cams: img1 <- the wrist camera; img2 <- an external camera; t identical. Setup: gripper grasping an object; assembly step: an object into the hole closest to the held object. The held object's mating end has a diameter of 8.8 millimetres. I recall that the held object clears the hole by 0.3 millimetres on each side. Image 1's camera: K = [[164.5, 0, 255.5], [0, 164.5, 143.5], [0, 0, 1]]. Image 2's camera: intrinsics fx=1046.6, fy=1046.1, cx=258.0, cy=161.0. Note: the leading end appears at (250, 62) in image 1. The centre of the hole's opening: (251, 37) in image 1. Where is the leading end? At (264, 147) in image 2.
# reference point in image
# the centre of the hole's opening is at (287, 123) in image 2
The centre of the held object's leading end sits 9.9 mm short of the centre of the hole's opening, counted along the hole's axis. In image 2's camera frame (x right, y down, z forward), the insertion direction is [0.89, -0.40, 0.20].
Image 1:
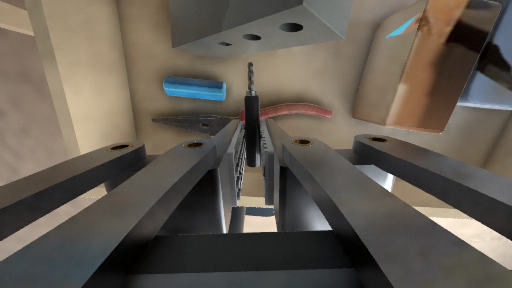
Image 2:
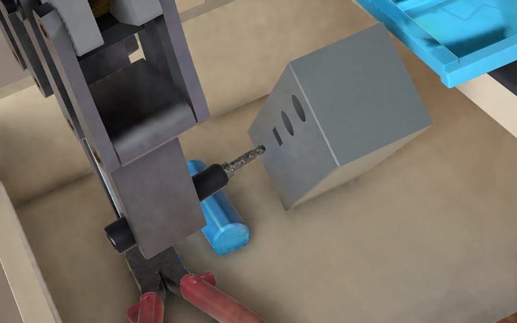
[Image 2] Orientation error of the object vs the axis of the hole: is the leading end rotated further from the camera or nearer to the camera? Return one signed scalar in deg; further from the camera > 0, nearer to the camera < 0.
2
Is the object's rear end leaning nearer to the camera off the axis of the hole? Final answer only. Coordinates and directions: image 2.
Yes
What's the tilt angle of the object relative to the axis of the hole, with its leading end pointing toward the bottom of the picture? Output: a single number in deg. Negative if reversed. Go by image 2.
-7
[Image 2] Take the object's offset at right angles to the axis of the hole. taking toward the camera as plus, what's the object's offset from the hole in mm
-4 mm
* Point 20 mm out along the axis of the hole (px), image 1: (248, 81)
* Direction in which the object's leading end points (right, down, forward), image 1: [-0.03, -0.93, -0.37]
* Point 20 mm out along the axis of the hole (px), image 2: (235, 146)
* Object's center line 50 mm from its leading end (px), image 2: (141, 223)
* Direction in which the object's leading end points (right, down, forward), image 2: [0.83, -0.51, 0.22]
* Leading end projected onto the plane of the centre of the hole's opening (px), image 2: (290, 135)
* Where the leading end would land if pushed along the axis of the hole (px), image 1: (251, 40)
